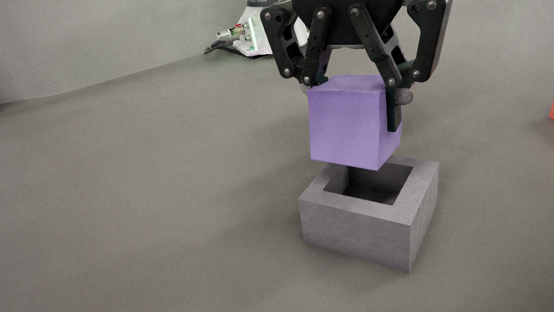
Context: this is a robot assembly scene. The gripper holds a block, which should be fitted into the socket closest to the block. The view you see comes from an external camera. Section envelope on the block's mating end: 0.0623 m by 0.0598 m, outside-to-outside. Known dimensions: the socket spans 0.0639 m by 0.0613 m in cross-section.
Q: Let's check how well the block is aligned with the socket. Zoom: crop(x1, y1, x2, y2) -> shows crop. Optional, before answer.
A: crop(240, 50, 440, 250)
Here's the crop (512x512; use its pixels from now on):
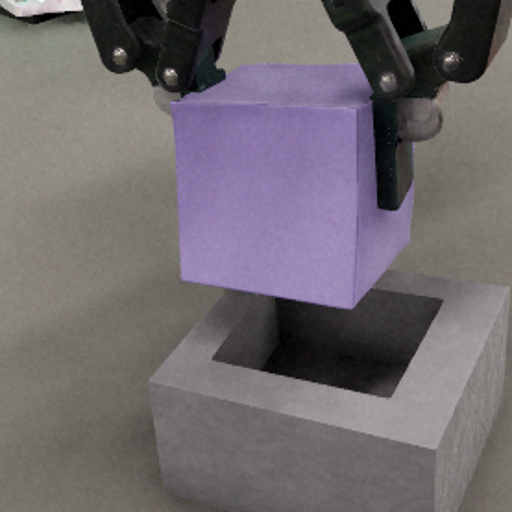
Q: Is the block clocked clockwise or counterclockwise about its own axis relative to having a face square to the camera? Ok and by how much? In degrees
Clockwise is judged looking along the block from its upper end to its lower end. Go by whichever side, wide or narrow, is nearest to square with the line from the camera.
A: Clockwise, 22 degrees
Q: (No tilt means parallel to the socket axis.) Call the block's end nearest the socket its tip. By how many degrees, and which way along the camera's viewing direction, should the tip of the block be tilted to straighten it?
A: 7° away from the camera
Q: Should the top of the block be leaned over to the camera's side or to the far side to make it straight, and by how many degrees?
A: To the camera's side, 7 degrees.
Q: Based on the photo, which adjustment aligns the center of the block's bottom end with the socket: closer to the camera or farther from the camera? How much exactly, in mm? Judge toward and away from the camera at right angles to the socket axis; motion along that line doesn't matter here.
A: Closer, 8.3 mm
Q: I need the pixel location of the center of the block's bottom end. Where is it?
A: (295, 262)
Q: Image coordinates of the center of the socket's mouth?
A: (327, 329)
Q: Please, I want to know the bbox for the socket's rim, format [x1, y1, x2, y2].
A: [205, 272, 444, 399]
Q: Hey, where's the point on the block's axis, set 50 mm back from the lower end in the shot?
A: (295, 120)
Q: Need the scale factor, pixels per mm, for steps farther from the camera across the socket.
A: 1.6
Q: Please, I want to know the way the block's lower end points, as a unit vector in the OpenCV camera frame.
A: [0.08, 0.92, 0.40]
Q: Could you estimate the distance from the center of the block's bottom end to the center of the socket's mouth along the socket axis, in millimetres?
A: 22.8 mm
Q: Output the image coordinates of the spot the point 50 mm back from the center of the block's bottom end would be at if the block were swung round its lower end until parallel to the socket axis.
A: (288, 126)
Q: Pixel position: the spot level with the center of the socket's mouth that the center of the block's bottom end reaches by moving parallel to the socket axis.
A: (298, 317)
